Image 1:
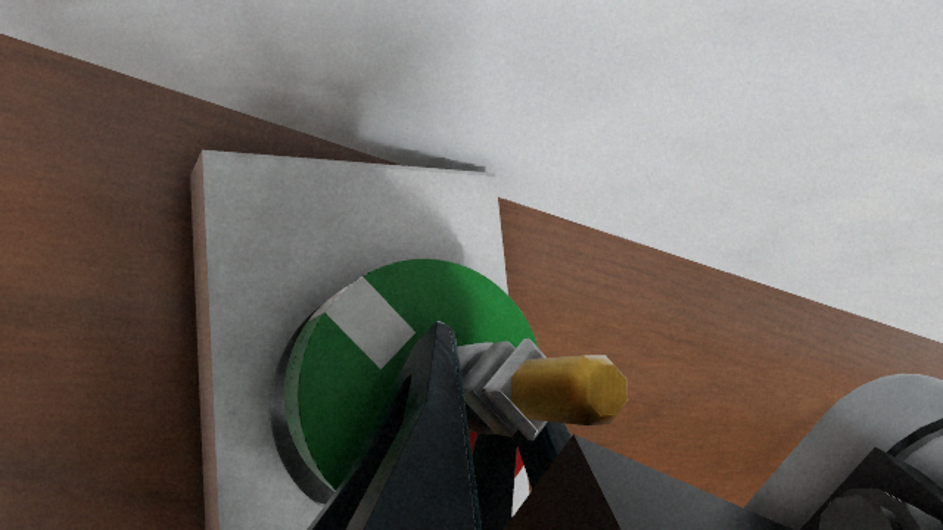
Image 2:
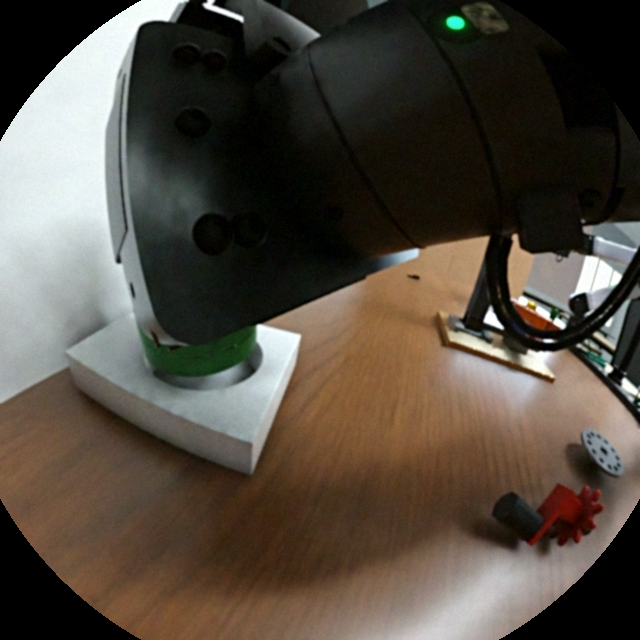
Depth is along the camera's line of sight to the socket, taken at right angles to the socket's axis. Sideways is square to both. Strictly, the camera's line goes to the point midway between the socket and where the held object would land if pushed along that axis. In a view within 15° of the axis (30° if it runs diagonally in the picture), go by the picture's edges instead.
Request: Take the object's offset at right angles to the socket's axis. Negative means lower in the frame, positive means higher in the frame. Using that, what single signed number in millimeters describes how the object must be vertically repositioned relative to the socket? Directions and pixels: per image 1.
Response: -4.0 mm
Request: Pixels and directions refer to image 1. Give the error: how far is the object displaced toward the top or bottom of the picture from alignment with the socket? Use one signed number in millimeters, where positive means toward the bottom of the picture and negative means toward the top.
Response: -4.0 mm
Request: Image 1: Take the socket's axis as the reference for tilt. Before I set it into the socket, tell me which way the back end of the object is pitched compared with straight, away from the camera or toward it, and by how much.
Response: Toward the camera by 8°
